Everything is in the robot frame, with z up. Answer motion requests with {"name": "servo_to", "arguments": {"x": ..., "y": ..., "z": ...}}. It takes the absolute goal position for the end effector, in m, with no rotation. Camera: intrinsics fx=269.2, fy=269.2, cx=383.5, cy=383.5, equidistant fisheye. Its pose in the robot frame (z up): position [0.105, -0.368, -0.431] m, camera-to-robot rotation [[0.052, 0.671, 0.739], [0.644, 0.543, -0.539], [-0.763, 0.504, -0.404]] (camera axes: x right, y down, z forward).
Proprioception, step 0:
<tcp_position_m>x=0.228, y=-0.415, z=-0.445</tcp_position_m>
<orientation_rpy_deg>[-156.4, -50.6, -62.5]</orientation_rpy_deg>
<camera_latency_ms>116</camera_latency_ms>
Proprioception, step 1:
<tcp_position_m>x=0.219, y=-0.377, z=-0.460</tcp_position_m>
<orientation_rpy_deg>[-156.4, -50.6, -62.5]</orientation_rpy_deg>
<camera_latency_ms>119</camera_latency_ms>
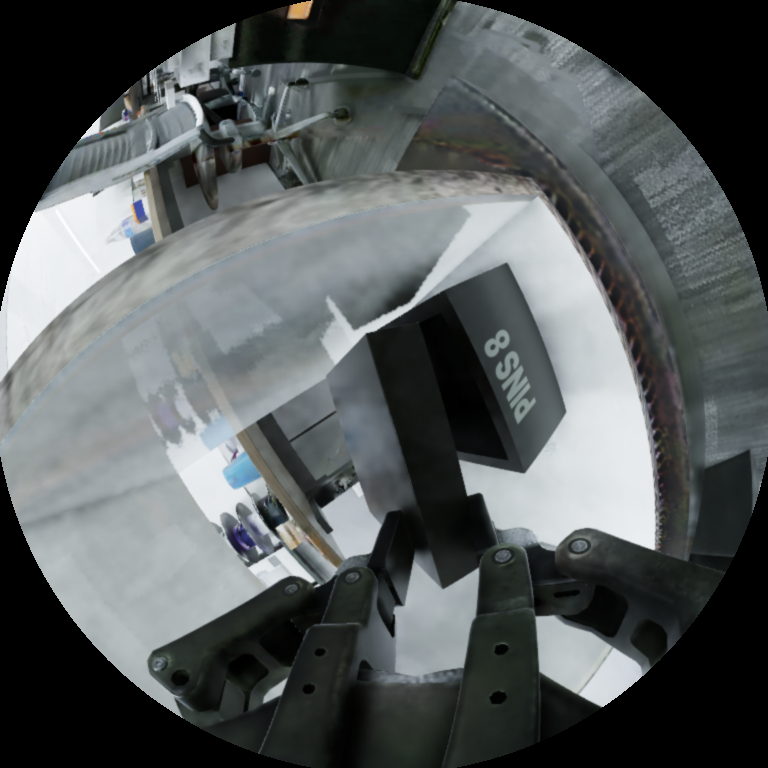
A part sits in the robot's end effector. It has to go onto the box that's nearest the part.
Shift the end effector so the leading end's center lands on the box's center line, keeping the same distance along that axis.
{"name": "servo_to", "arguments": {"x": 0.221, "y": -0.390, "z": -0.460}}

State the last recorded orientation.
[-156.4, -50.6, -62.5]

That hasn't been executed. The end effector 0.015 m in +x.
{"name": "servo_to", "arguments": {"x": 0.234, "y": -0.377, "z": -0.460}}
